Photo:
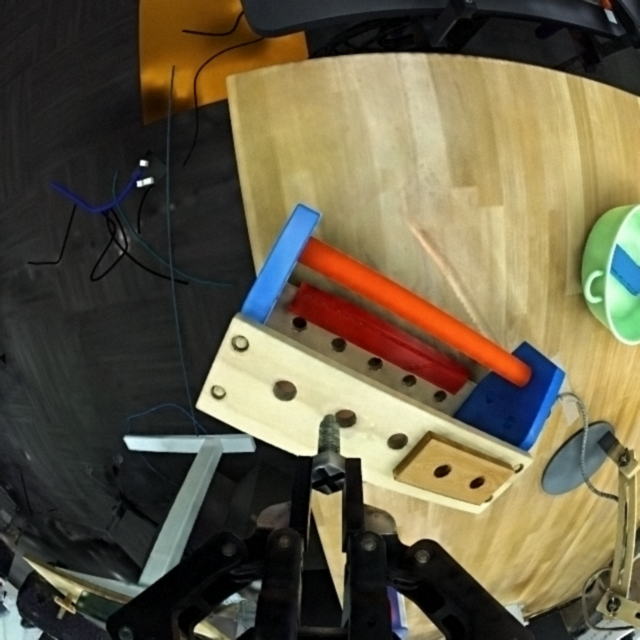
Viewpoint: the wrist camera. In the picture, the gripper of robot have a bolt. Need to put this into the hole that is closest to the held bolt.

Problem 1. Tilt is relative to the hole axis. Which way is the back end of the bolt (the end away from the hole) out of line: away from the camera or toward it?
Toward it
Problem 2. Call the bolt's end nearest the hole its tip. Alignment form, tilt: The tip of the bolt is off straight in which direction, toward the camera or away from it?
The tip is off straight by 5° away from the camera.
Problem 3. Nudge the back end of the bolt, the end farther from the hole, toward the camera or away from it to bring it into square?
Away from it
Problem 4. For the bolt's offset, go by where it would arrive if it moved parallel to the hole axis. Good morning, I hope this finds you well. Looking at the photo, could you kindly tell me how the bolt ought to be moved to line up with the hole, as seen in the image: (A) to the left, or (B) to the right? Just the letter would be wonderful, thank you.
B
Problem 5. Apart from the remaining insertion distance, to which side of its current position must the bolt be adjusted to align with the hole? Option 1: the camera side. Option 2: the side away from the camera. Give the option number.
2
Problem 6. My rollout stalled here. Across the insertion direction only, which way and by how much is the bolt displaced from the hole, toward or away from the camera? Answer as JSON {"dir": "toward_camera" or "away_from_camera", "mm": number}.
{"dir": "toward_camera", "mm": 8.4}
